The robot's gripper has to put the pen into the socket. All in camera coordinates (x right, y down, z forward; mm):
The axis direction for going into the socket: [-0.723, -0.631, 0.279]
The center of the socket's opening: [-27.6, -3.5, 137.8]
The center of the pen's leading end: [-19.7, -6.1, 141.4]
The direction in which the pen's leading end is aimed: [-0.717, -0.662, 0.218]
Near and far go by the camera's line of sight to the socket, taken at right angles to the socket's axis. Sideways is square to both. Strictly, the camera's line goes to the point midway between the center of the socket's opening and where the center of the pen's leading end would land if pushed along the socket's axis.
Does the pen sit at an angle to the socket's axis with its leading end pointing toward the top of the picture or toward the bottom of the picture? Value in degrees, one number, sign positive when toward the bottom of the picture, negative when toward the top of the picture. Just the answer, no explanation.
-1.2
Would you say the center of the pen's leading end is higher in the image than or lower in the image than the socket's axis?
Higher
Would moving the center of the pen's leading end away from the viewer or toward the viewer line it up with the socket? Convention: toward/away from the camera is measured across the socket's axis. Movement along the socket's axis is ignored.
Toward
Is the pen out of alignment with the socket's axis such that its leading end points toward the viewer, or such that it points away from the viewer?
Toward
